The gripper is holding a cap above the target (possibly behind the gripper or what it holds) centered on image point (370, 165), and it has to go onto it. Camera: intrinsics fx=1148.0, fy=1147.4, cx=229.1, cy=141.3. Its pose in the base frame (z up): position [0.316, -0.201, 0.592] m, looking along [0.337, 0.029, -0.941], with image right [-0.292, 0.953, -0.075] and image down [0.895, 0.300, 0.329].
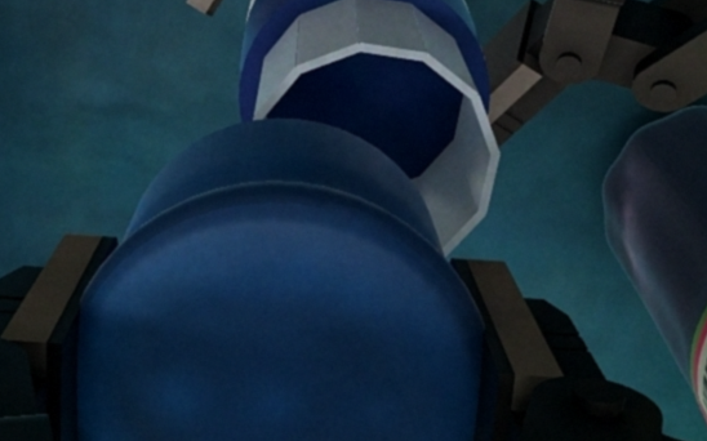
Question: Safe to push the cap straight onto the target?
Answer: Not yet. Shift the cap 14 mm right and 9 mm to the near side. Then slide it straight on.
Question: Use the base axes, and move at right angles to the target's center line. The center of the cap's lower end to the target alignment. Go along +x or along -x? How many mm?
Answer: 13 mm -x
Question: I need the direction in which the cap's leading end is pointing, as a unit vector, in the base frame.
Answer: [0.03, 0.00, -1.00]
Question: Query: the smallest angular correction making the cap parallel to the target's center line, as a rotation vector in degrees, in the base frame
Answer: [0, 2, 0]
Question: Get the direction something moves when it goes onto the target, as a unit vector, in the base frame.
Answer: [0.00, 0.00, -1.00]
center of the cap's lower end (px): x=281, y=268
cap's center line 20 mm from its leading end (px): x=278, y=332
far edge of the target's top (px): x=371, y=280
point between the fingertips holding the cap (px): x=278, y=328
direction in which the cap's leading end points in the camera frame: [0.06, -0.30, 0.95]
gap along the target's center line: 19 mm
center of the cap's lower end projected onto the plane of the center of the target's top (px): x=285, y=217
